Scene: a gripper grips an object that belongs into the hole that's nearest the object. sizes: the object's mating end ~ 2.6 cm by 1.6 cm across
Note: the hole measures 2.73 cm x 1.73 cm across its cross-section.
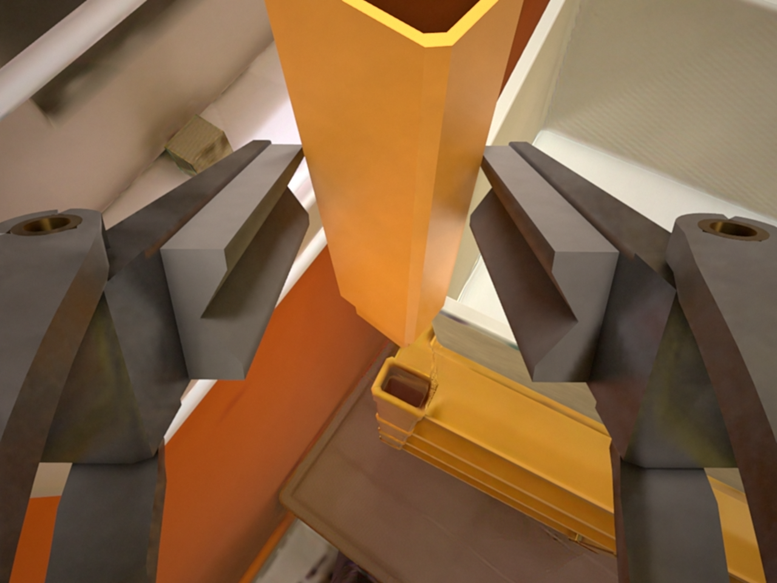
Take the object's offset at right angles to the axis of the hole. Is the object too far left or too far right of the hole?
left
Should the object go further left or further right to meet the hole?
right
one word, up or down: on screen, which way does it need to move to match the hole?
down
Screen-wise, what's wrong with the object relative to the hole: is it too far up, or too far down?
It's too far up on the screen.
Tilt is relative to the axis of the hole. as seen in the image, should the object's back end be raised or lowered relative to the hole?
it should be lowered.
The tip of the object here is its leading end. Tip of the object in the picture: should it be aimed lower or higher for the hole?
higher
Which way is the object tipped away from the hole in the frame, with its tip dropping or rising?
dropping
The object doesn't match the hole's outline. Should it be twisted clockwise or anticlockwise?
anticlockwise
